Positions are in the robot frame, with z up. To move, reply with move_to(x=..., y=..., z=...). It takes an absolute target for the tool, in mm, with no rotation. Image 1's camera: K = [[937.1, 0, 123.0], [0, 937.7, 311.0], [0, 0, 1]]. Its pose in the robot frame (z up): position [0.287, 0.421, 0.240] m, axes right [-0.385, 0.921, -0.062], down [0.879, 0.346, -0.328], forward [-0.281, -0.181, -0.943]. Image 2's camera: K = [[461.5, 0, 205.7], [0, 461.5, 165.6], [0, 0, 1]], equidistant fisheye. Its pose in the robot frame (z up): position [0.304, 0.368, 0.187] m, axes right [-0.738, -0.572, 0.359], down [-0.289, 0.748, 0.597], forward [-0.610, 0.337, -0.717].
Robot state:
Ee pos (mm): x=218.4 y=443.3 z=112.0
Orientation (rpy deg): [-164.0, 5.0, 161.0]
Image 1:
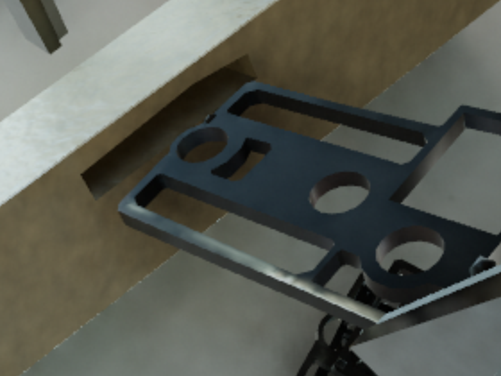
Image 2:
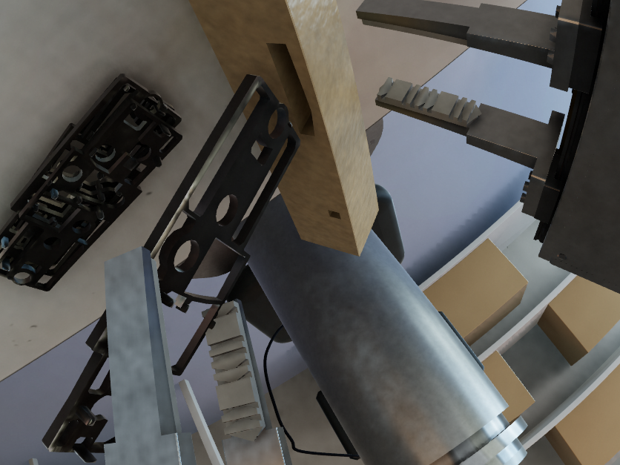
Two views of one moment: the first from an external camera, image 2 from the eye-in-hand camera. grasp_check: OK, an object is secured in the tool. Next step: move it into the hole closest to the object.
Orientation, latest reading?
[-164.0, 5.0, 161.0]
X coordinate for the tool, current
218.4
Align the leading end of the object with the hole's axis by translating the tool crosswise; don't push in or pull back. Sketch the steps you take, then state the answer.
Now at x=218.4 y=443.3 z=112.0
Move by x=-3.6 y=2.2 z=-0.3
x: 218.4 - 3.6 = 214.8
y: 443.3 + 2.2 = 445.5
z: 112.0 - 0.3 = 111.7
Answer: move_to(x=214.8, y=445.5, z=111.7)
